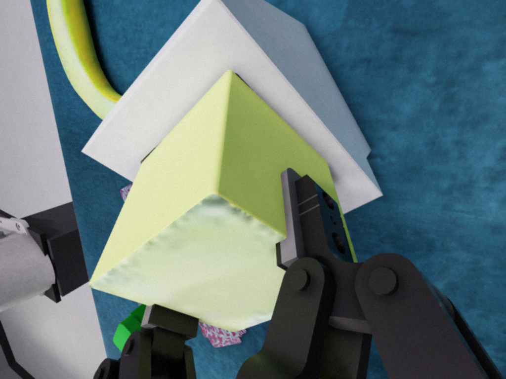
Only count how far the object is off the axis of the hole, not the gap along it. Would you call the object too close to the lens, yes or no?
Yes

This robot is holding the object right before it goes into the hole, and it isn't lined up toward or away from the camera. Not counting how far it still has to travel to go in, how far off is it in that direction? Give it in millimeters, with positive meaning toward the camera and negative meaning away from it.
+3.4 mm

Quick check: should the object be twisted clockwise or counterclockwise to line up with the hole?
clockwise

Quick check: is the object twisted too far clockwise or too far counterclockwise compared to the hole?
counterclockwise
